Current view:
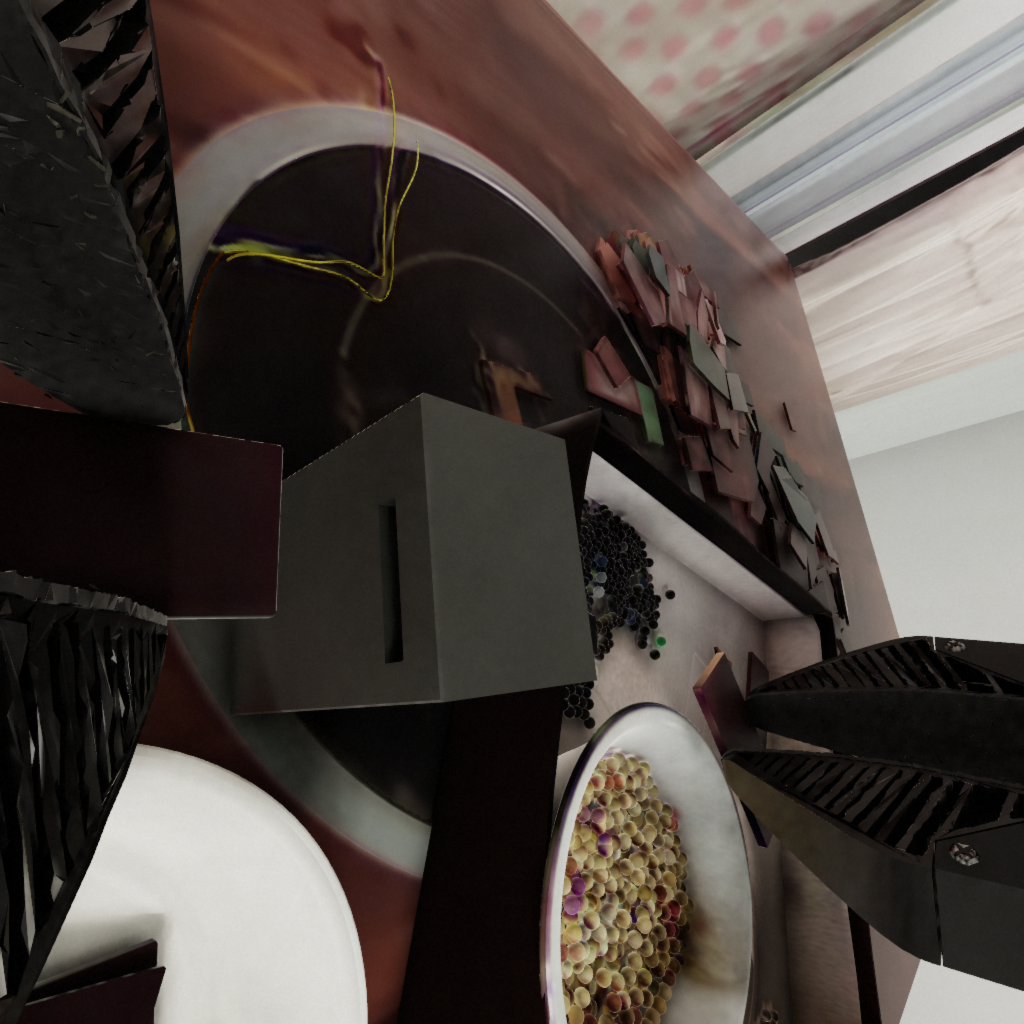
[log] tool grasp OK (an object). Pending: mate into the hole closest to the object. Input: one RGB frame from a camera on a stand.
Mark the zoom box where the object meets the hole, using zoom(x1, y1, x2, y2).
zoom(0, 230, 570, 800)
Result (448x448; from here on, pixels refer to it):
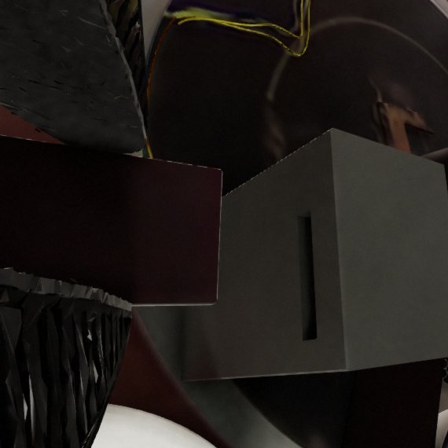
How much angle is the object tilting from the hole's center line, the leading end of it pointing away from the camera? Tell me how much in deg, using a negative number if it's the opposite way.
-8
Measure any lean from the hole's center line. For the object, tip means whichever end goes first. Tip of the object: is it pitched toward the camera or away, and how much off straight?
Toward, 8°
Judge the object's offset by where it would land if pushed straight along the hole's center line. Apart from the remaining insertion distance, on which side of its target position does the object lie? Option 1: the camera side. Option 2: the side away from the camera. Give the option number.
1
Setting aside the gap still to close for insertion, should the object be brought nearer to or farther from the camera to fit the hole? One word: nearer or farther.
farther
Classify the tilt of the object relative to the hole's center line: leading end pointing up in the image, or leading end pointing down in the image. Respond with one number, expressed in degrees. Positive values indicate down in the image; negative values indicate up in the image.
-1
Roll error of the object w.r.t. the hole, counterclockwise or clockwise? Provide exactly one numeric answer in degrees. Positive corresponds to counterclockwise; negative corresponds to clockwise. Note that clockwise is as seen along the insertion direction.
-3
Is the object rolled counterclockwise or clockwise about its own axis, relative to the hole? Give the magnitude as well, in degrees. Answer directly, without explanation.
Clockwise, 3°
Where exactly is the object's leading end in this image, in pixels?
(219, 235)
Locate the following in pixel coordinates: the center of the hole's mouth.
(306, 273)
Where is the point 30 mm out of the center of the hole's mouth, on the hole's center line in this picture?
(164, 267)
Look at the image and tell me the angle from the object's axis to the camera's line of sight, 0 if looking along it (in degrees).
74°
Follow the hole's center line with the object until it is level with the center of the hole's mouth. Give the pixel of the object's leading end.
(313, 245)
